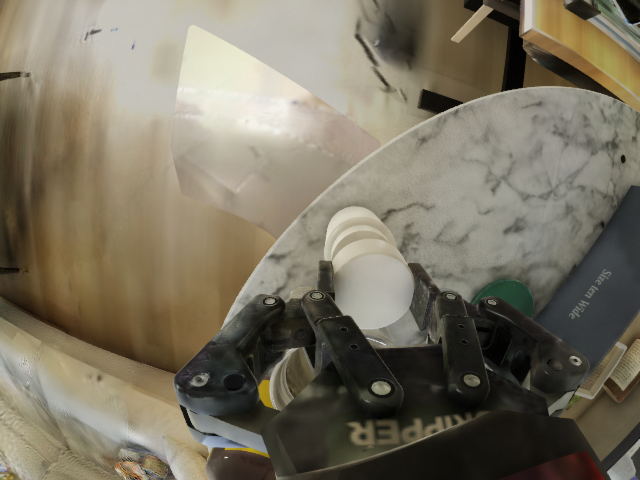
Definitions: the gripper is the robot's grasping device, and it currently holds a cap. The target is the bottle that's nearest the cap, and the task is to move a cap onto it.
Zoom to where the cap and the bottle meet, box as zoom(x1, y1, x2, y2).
zoom(270, 200, 430, 360)
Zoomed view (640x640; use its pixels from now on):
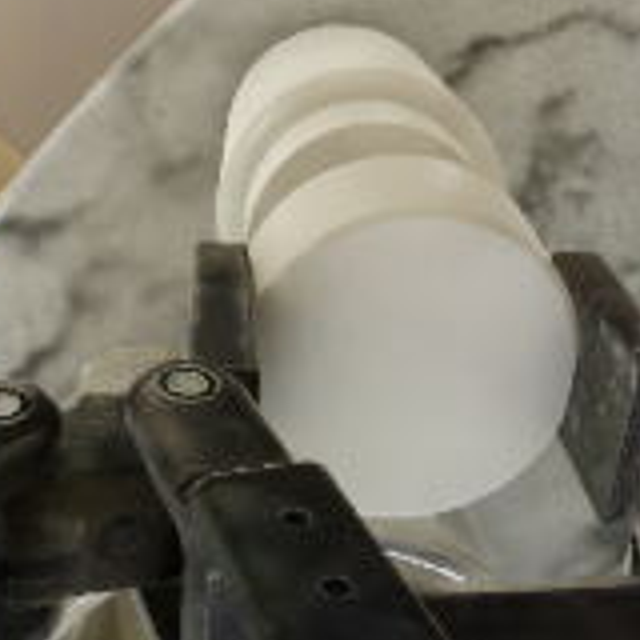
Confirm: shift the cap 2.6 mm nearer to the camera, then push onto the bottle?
No. Swing the cap's back end 9° nearer to the camera, pivoting on its leading end. Then make that move, and push it straight on.
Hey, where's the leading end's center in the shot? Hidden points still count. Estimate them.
(392, 308)
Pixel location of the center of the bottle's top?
(376, 254)
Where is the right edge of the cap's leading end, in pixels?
(548, 258)
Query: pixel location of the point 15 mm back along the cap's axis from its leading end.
(409, 360)
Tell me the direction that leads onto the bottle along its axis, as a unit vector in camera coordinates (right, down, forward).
[0.05, -0.21, 0.98]
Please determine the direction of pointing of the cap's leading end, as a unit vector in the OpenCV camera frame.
[-0.01, -0.35, 0.94]
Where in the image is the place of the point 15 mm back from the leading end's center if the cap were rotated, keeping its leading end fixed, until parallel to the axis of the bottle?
(403, 345)
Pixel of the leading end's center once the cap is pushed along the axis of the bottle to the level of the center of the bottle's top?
(381, 269)
